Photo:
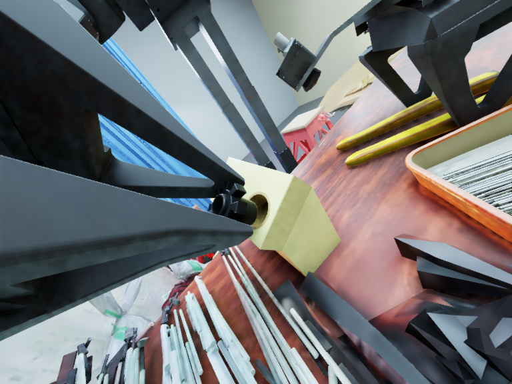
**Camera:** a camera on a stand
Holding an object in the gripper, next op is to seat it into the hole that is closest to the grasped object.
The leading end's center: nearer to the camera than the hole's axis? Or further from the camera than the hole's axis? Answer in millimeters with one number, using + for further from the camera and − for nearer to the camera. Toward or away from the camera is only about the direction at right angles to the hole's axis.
1
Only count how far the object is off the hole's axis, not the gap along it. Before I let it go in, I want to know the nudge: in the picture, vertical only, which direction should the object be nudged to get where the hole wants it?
Up
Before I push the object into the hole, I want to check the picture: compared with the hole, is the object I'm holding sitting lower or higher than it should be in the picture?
lower
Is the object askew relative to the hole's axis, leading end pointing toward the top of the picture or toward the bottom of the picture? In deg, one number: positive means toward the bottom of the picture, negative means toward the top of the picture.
0
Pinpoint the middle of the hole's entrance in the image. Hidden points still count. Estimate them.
(255, 210)
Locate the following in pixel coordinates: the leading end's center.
(249, 214)
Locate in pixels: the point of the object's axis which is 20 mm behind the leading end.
(216, 205)
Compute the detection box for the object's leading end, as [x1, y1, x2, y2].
[241, 201, 258, 227]
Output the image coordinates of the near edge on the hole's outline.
(267, 213)
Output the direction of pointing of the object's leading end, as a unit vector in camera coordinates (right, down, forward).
[0.72, 0.28, 0.63]
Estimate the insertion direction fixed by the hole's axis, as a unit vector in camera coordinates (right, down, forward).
[0.71, 0.29, 0.64]
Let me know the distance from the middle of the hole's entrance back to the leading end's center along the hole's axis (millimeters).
3 mm
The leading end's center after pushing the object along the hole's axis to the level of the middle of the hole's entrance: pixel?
(253, 215)
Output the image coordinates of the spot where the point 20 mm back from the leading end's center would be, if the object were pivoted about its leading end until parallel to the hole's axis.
(217, 205)
